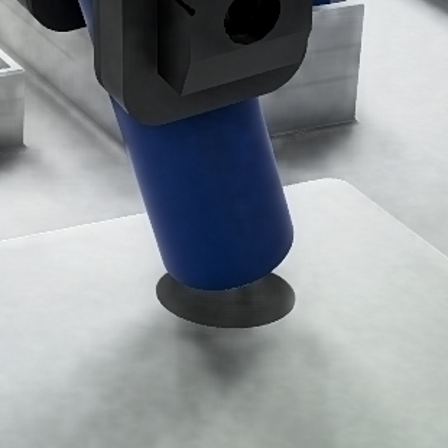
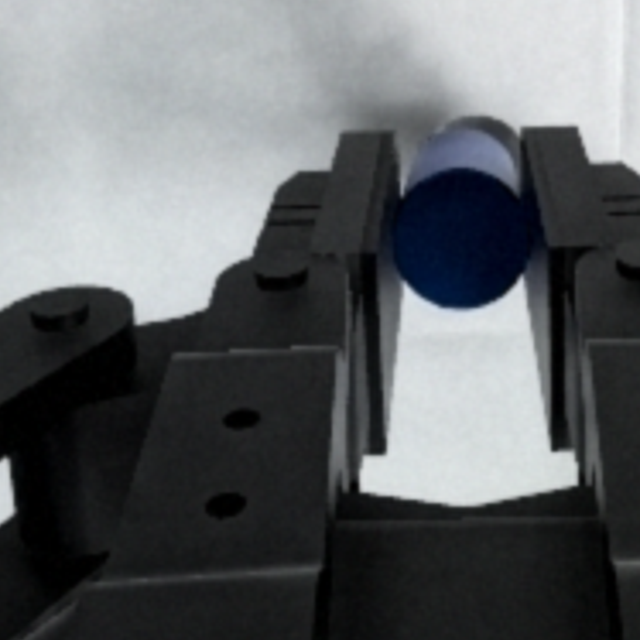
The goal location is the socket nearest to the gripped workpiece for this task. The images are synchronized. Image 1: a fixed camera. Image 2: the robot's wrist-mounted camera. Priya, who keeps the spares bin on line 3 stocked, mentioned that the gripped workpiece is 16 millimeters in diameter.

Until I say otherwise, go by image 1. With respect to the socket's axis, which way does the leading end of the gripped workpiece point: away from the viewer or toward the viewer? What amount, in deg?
16.8 degrees away
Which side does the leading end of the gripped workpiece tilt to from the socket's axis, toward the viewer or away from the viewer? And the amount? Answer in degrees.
16.8 degrees away
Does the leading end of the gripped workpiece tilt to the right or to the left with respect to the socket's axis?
Right
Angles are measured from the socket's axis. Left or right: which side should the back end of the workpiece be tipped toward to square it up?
Right
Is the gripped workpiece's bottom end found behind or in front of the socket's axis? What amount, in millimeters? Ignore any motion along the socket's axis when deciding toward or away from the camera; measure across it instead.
3 mm in front
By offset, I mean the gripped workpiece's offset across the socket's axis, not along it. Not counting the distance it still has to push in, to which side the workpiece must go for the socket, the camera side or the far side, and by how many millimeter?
To the far side, 3 mm.
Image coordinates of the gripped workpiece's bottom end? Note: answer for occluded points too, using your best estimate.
[228, 245]
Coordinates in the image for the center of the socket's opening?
[225, 293]
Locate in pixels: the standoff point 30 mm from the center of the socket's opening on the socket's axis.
[241, 66]
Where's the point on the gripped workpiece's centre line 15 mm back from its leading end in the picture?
[200, 152]
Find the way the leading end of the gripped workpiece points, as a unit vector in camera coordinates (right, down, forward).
[0.27, 0.75, 0.60]
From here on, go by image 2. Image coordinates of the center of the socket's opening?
[473, 164]
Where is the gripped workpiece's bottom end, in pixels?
[463, 181]
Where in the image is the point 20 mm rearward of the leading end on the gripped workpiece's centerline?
[462, 201]
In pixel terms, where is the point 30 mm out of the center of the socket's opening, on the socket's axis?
[500, 269]
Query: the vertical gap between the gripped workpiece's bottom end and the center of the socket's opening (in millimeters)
8
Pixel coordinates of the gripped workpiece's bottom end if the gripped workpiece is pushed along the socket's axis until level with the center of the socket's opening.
[457, 156]
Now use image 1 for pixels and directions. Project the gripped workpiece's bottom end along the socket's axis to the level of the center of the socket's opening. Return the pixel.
[224, 304]
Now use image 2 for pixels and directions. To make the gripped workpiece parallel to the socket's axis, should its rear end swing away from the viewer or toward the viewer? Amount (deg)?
22.3 degrees away
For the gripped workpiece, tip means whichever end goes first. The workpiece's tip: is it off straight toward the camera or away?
Away, by 22.3°.
